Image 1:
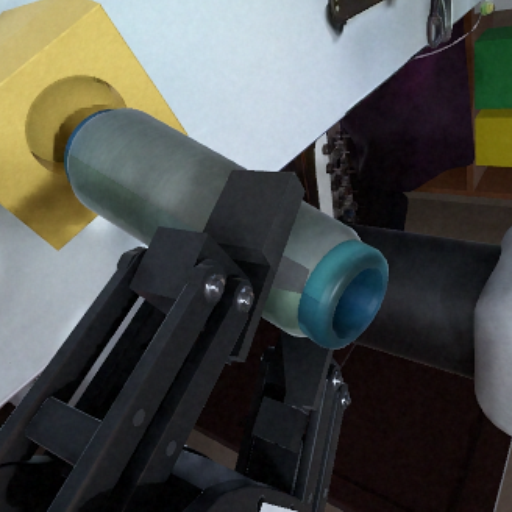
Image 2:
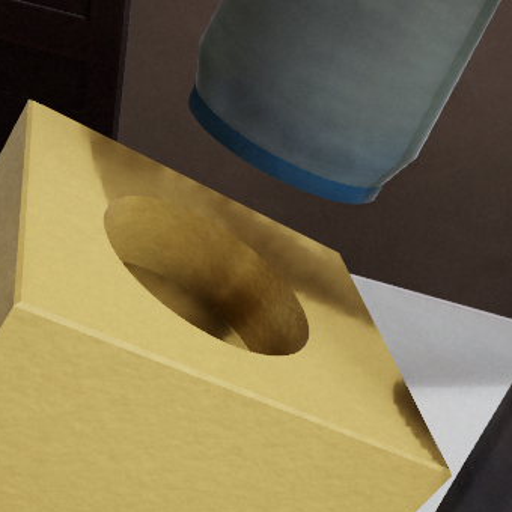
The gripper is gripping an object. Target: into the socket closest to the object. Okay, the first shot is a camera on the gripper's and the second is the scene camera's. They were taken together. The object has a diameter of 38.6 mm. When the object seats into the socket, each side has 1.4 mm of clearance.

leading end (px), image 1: [110, 156]
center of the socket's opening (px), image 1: [80, 128]
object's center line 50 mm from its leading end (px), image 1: [191, 204]
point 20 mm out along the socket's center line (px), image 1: [98, 145]
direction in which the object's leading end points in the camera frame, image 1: [-0.62, -0.34, 0.70]
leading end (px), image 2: [284, 143]
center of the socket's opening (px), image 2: [210, 271]
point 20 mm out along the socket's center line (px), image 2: [275, 178]
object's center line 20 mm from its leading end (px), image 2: [345, 30]
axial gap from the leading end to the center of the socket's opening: 25 mm
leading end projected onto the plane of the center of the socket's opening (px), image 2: [204, 258]
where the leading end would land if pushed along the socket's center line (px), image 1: [87, 133]
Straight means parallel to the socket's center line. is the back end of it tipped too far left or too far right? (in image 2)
left
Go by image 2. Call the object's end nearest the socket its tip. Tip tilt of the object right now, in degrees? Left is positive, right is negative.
-6°
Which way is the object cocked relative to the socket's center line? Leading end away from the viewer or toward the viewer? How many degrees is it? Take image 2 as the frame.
away, 3 deg
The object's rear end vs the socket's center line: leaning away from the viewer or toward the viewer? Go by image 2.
toward
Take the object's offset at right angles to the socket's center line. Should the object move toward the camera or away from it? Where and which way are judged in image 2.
toward
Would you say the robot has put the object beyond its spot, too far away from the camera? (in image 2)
Yes
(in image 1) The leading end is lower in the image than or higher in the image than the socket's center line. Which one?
lower
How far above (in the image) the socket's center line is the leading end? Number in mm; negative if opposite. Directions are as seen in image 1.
-3
